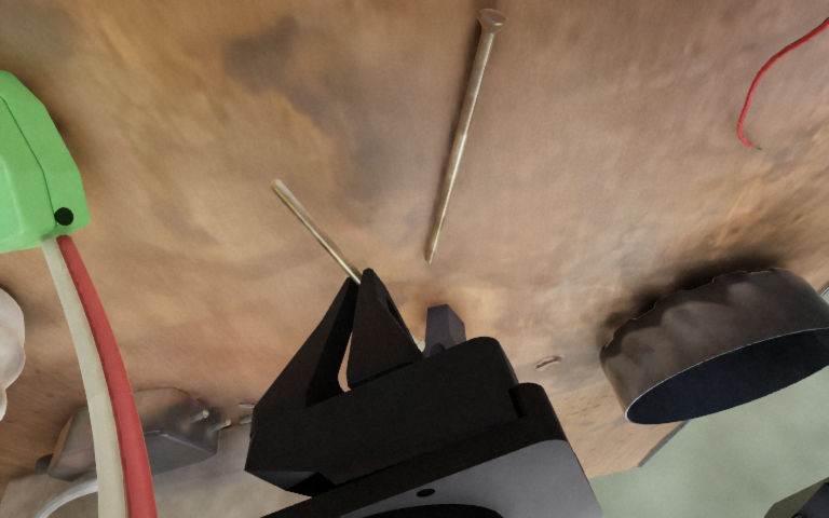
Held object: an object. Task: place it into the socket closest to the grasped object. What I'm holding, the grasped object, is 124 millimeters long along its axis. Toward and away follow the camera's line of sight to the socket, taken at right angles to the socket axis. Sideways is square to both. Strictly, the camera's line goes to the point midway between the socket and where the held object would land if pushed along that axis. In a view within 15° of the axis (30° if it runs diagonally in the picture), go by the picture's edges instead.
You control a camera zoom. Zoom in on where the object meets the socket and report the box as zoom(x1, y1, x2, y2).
zoom(350, 290, 460, 400)
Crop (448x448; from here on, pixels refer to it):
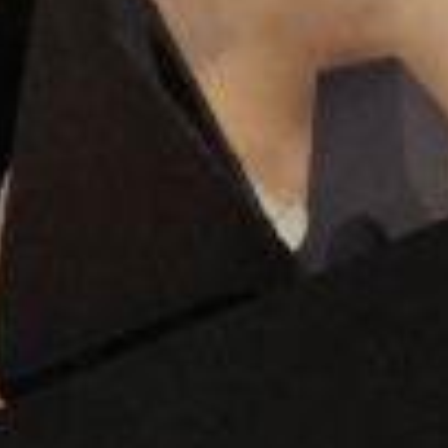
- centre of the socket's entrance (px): (357, 249)
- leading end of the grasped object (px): (279, 228)
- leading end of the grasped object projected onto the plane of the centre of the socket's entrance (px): (313, 257)

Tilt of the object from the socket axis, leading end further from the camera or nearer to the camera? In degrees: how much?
Can't tell exactly from this view: somewhere between 8° nearer and 21° further. I'd look again from closer, or from another side.

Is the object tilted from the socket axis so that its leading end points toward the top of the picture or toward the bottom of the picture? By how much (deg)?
Hard to tell from this view: probably between 0° and 29° down. A closer look or another angle would help.

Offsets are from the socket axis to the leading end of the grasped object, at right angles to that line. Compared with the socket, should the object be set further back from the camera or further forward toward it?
Further forward
